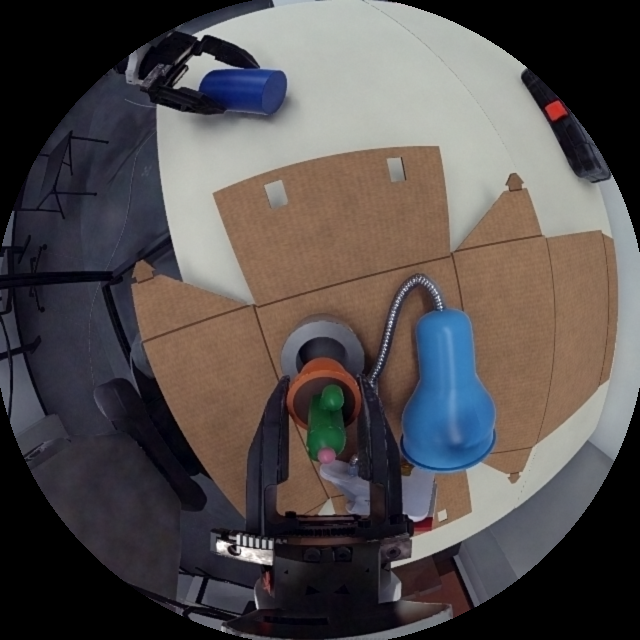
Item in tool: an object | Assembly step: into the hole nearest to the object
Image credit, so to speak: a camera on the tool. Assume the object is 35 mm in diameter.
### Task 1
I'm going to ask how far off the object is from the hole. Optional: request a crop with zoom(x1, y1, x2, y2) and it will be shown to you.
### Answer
zoom(190, 310, 410, 530)
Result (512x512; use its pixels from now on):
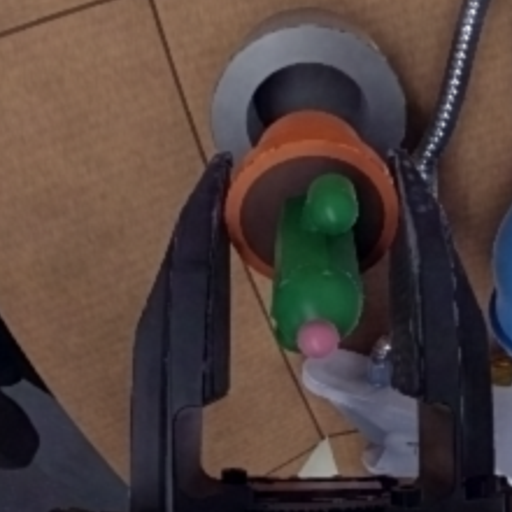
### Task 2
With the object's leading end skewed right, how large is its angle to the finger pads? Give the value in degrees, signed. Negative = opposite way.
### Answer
0.7
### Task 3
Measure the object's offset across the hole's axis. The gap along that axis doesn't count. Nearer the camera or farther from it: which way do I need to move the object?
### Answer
Nearer the camera.
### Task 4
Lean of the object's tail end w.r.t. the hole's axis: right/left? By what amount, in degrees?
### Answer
0.2 degrees right
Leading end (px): (309, 161)
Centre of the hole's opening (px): (308, 123)
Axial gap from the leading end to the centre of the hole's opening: 24 mm
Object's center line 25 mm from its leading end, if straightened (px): (311, 209)
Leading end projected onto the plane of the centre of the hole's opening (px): (308, 128)
